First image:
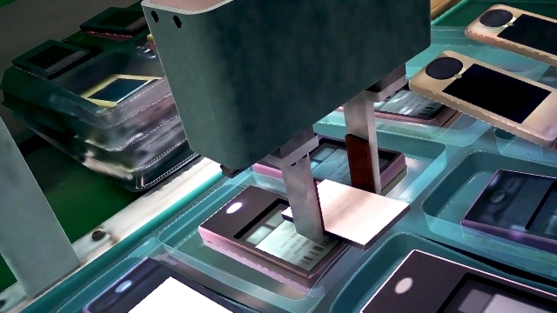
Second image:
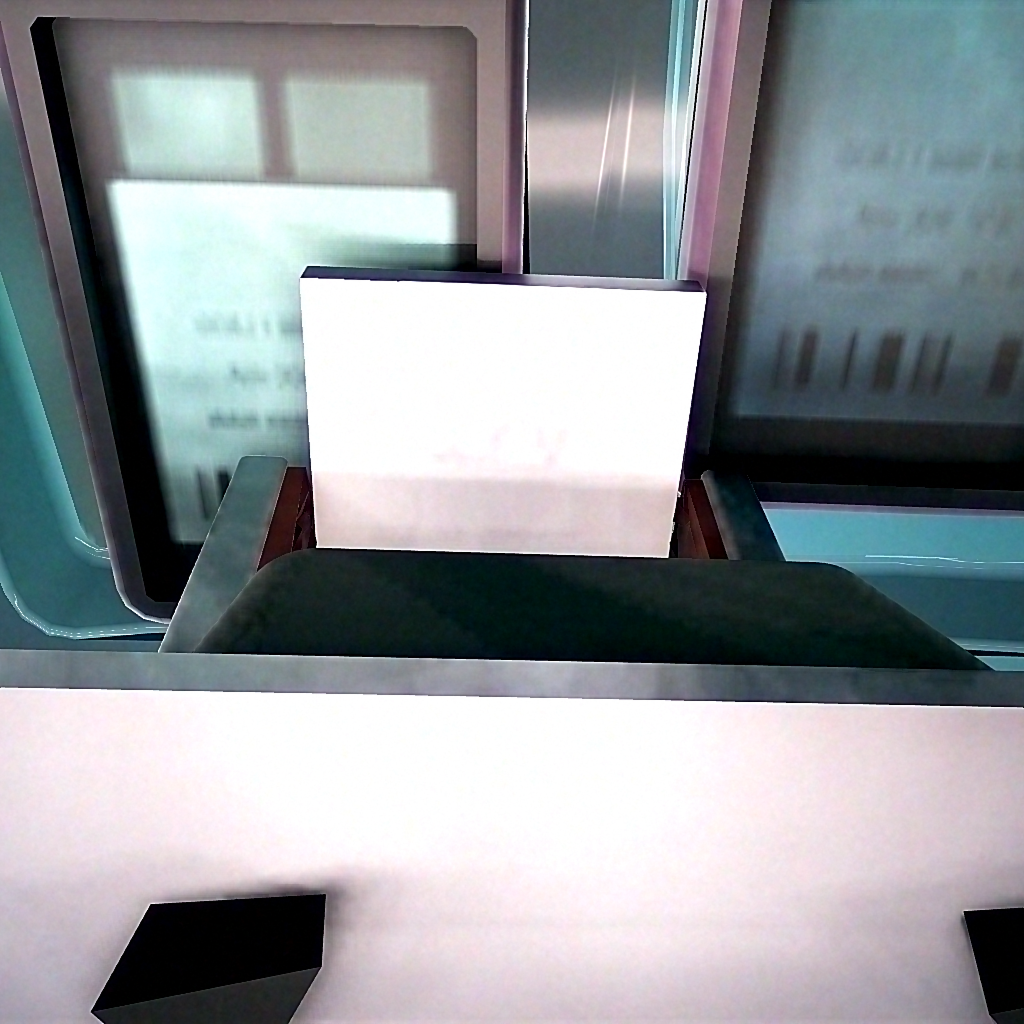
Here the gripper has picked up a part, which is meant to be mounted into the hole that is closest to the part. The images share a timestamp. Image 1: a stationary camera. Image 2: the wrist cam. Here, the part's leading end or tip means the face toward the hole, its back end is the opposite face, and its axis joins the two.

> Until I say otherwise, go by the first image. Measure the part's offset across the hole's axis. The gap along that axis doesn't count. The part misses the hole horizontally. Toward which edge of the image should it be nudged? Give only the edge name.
left

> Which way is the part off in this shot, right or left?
It's off to the right.

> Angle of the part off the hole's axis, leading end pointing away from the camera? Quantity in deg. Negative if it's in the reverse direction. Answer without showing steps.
-2.5

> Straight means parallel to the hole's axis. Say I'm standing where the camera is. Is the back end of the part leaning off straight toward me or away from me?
Away

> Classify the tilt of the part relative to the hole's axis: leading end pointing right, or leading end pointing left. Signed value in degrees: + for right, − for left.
-1.9

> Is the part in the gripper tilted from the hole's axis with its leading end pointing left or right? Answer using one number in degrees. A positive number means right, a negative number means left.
-1.9

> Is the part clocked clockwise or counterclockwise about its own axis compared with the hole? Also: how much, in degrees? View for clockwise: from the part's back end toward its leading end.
clockwise, 1.3°
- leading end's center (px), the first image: (344, 214)
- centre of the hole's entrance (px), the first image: (293, 231)
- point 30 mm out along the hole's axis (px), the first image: (279, 192)
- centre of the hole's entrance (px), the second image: (286, 359)
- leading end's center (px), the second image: (492, 543)
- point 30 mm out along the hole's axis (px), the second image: (208, 485)
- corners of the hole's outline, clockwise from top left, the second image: (25, 11), (482, 23), (478, 614), (144, 602)
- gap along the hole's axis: 2 mm
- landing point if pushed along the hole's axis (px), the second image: (493, 534)
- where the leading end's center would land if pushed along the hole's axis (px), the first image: (345, 217)

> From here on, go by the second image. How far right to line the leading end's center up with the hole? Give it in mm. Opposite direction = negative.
-29

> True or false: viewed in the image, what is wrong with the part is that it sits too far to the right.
True
